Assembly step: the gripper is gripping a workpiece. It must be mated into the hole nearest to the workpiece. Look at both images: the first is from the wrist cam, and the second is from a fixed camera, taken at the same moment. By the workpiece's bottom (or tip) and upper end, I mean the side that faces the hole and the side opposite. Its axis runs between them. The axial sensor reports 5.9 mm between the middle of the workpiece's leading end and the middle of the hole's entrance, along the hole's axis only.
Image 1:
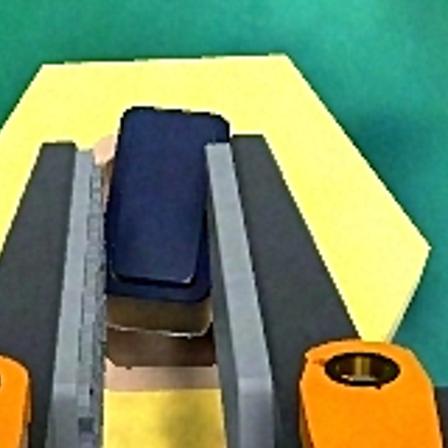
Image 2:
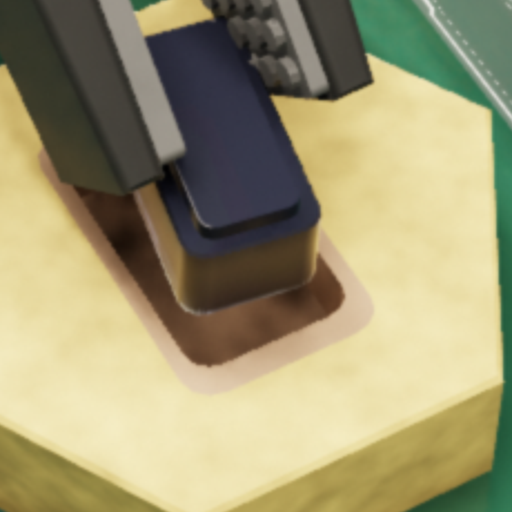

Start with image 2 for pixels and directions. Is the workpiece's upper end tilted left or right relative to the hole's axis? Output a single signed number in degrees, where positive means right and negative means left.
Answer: 2

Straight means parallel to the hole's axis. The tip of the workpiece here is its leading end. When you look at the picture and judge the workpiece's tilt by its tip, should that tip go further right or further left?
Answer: The tip should go further right.

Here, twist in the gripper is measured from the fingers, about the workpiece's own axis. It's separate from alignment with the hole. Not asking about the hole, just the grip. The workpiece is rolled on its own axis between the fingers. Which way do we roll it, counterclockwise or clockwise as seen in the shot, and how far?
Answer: Counterclockwise, 9°

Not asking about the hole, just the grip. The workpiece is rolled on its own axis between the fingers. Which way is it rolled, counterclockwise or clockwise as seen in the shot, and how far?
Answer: Clockwise, 9°

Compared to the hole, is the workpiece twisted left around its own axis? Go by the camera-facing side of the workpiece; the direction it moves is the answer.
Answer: yes

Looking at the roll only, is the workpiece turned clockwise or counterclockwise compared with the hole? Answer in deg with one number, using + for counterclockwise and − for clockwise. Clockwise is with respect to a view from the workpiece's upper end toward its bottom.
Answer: -9

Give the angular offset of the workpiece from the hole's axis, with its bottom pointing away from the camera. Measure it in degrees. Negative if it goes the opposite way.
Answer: 4

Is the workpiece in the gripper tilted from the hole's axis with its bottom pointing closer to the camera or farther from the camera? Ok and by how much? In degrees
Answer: farther, 4°
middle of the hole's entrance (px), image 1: (170, 255)
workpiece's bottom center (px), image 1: (166, 238)
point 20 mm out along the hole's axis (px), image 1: (165, 197)
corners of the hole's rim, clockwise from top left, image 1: (101, 154), (232, 149), (243, 364), (104, 369)
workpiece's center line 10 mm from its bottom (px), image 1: (164, 203)
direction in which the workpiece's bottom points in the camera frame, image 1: [0.04, 0.52, 0.85]
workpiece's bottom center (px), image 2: (207, 195)
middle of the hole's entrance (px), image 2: (203, 231)
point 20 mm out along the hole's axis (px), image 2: (205, 107)
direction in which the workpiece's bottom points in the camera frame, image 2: [-0.05, 0.62, 0.79]
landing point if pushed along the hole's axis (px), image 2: (206, 231)
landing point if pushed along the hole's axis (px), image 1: (167, 254)

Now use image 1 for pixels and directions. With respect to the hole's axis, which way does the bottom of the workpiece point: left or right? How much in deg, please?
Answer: left, 1°
